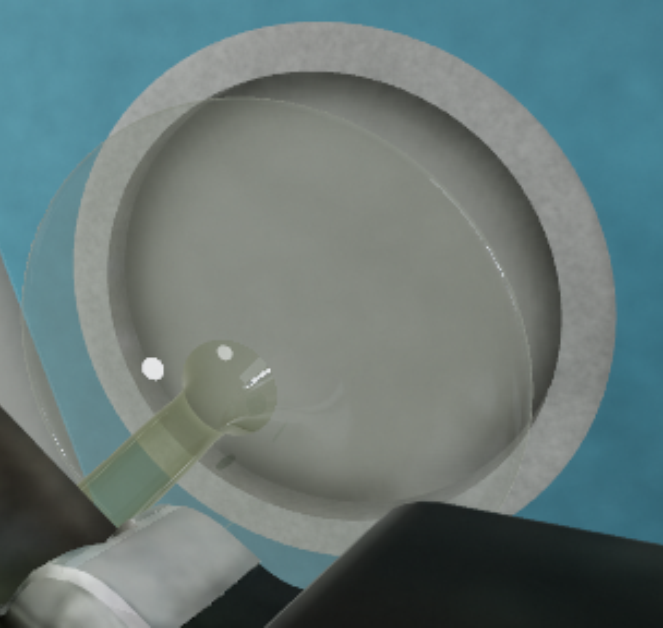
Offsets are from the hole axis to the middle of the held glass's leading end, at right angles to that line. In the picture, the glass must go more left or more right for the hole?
More left
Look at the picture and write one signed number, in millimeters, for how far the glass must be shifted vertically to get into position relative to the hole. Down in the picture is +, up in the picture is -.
+1.2 mm
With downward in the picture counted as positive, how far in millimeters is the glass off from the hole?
-1.2 mm
